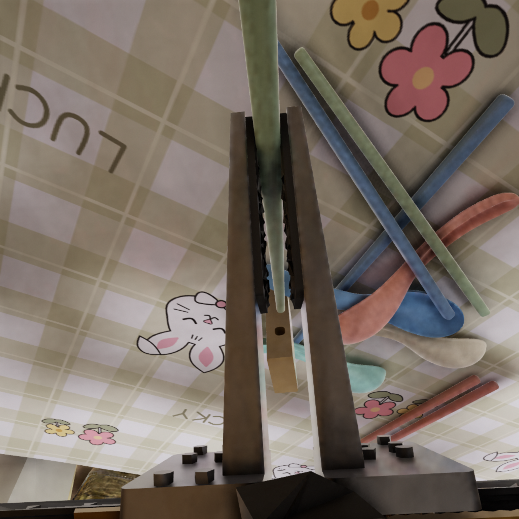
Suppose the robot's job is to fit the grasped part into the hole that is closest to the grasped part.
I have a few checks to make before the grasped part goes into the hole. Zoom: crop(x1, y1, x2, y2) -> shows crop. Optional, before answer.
crop(230, 250, 330, 350)
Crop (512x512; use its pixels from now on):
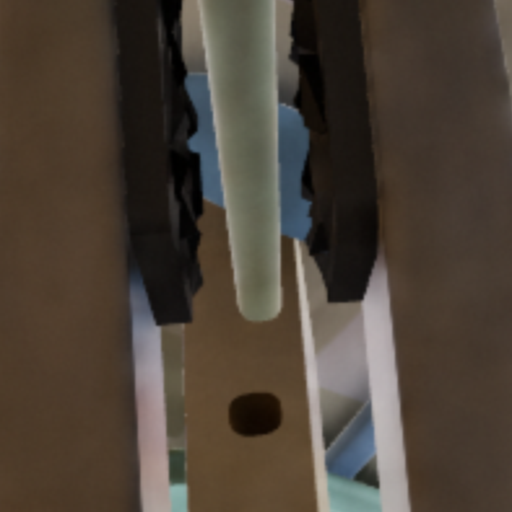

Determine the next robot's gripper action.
Tilt the grasped part's back end 20.9 degrees further from the camera, pivoting on its leading end. Move the grasped part 2.7 mm to the left and 1.7 mm nearer to the camera. Then slide it straight in.
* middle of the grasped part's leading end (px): (259, 303)
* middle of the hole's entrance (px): (255, 414)
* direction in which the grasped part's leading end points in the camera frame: [0.08, 0.46, 0.88]
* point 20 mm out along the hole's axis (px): (235, 305)
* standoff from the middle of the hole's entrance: 17.7 mm
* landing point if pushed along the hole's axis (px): (275, 398)
